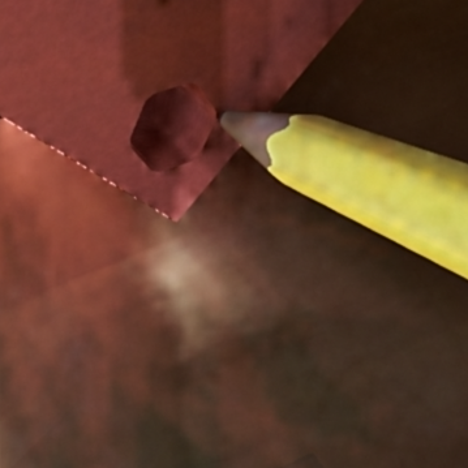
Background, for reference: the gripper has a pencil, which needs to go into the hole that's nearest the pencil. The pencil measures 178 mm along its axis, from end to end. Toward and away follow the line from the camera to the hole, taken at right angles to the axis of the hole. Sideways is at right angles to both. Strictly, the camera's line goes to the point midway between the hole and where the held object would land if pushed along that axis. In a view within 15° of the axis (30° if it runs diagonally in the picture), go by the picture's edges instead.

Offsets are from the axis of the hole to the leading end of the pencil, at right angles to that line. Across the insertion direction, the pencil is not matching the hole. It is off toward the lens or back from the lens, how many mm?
Back from the lens, 4.1 mm.
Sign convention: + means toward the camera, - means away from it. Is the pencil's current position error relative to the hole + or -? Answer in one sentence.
The error is -.
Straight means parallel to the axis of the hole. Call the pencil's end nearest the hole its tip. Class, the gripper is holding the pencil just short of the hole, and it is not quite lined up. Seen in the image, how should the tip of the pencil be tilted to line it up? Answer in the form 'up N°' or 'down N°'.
up 7°
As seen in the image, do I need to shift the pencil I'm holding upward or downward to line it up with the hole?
downward
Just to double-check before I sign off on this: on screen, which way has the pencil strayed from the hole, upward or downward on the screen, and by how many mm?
Upward, 4.9 mm
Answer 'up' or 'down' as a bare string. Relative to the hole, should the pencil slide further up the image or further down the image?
down
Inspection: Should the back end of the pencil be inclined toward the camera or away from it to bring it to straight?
The back end should be inclined 7° away from the camera.
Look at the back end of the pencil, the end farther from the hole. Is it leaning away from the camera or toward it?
Toward it
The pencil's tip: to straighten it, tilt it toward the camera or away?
Toward, by 7°.
